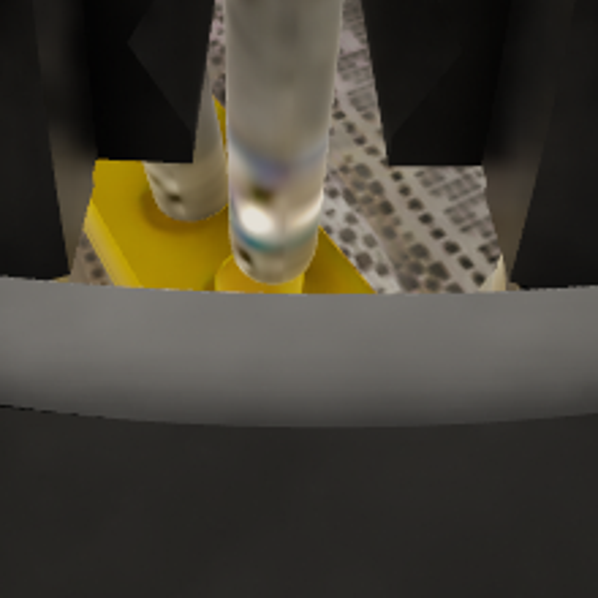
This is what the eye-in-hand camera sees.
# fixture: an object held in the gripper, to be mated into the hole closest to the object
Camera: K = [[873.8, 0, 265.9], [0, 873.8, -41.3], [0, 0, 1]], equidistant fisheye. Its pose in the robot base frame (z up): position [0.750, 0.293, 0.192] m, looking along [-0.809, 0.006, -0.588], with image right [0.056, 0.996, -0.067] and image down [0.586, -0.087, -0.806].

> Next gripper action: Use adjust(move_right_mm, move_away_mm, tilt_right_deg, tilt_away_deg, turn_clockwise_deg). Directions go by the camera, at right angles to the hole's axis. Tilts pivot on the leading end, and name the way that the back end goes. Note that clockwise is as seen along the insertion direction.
adjust(-3.0, -2.1, -5, 0, 0)

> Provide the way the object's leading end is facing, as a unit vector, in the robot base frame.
[0.00, -0.09, -1.00]

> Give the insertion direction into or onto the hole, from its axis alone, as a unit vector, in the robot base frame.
[0.00, 0.00, -1.00]

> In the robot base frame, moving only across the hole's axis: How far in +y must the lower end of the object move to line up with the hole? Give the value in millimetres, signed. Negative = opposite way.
-2.9

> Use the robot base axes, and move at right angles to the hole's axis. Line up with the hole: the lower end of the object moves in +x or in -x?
+x
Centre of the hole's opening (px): (259, 281)
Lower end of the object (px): (272, 259)
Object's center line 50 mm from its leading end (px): (280, 66)
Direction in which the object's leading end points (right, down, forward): [-0.02, 0.81, 0.59]
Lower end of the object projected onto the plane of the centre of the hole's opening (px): (273, 270)
